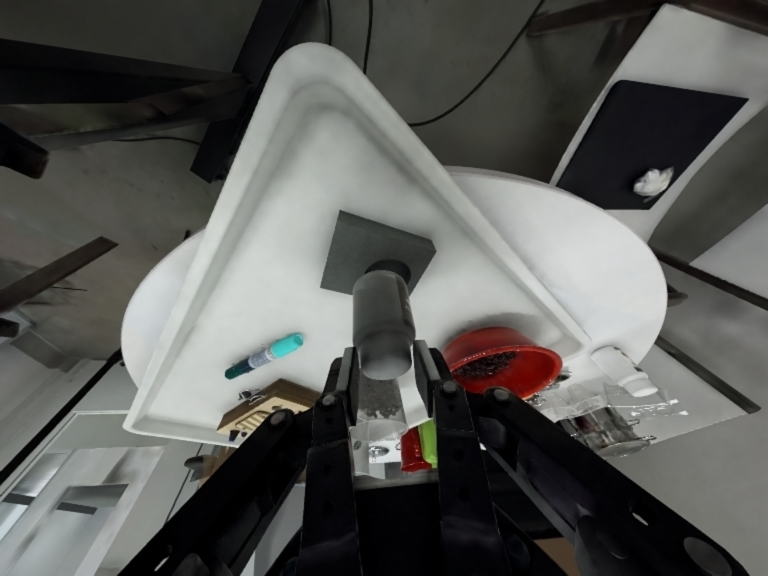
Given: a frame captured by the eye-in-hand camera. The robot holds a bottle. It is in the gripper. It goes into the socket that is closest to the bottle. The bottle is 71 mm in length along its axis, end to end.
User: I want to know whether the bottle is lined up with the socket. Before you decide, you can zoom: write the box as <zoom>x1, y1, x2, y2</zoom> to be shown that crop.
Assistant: <zoom>280, 220, 460, 400</zoom>
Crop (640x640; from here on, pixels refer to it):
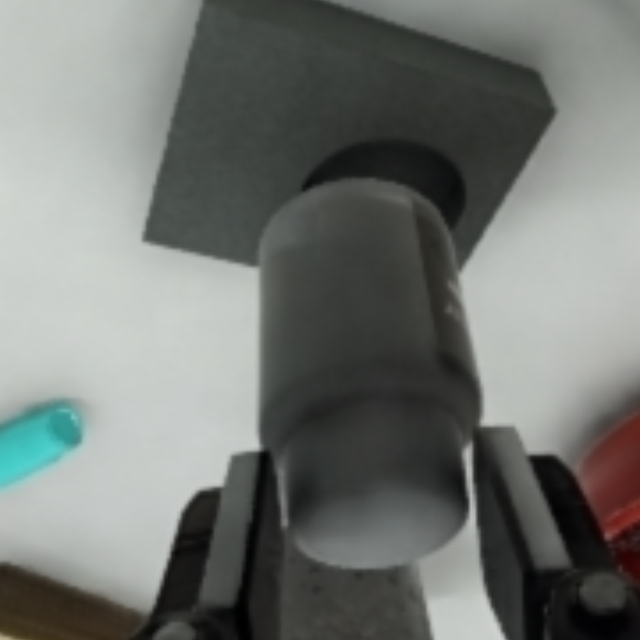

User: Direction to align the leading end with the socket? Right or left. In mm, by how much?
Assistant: Right, 7.9 mm

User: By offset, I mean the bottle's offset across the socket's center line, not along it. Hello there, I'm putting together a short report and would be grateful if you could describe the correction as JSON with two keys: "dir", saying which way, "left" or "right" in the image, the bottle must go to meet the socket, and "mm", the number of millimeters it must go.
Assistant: {"dir": "right", "mm": 7.9}

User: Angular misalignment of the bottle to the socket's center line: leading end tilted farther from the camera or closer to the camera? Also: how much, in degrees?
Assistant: 0°

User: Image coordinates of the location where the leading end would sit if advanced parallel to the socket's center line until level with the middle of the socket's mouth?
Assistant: (349, 175)

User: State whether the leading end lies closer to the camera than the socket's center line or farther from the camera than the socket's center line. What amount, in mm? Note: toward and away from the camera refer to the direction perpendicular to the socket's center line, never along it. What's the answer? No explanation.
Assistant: Closer, 10.8 mm

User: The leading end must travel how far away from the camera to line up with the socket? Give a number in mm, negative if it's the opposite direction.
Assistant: 10.8

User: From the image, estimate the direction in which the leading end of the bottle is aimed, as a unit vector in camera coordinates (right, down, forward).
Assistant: [-0.08, -0.65, 0.75]

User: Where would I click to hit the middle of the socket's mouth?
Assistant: (382, 205)

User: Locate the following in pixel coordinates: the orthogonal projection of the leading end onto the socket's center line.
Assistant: (390, 276)

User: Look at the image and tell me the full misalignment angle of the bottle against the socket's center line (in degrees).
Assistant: 1°
